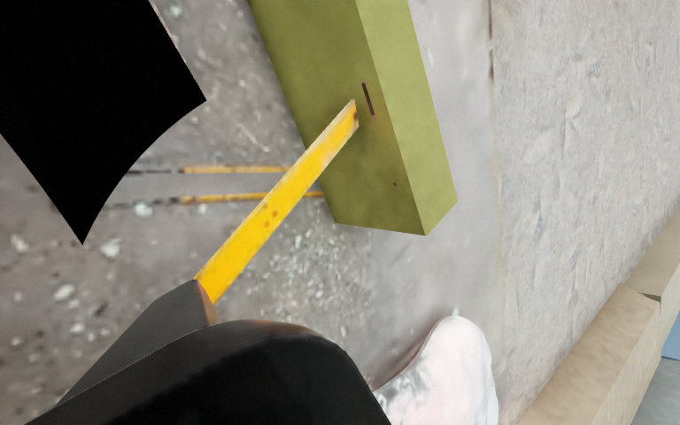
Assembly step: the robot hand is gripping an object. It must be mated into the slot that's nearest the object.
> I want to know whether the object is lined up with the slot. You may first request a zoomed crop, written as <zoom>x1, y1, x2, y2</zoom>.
<zoom>270, 50, 390, 170</zoom>
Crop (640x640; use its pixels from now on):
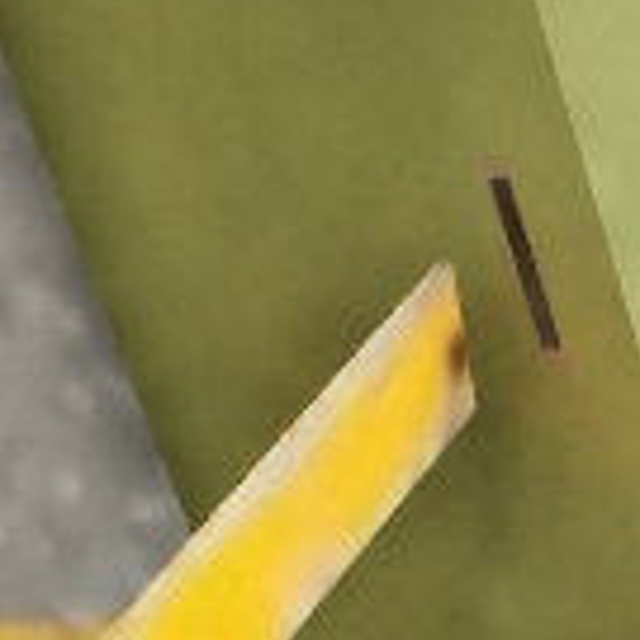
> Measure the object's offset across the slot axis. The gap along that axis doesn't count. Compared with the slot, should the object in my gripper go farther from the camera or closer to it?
It should go closer to the camera.
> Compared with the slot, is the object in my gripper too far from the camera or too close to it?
It's too far from the camera.
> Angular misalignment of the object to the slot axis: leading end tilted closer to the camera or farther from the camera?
farther
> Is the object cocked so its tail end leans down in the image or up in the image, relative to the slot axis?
down
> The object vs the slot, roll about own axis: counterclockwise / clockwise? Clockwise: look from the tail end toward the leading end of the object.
clockwise
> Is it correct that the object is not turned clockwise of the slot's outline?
No
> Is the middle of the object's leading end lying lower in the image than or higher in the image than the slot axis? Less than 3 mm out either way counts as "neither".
neither
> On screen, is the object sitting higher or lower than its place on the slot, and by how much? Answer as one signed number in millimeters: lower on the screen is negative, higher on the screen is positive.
-1.2 mm
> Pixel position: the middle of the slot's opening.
[525, 265]
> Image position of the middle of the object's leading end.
[459, 334]
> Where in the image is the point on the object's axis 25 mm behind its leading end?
[291, 535]
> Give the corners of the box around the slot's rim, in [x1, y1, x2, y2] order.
[490, 177, 560, 350]
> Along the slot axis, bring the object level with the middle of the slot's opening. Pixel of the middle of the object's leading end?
[484, 317]
